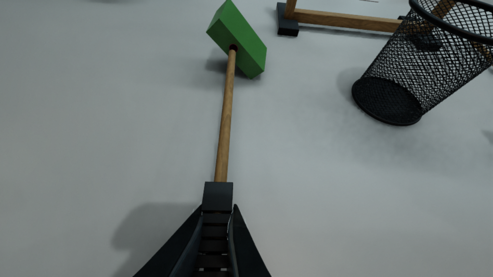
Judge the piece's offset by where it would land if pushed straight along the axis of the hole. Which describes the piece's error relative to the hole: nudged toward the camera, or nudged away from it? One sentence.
It's nudged away from the camera.

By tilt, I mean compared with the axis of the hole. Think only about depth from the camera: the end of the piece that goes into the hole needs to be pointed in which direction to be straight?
Toward the camera

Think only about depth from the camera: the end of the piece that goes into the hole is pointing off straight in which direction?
Away from the camera

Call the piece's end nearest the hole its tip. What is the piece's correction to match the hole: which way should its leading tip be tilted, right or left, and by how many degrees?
Right, 6 degrees

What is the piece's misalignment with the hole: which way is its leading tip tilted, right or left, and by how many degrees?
Left, 6 degrees

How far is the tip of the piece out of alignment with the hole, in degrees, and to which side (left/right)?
6 degrees, left
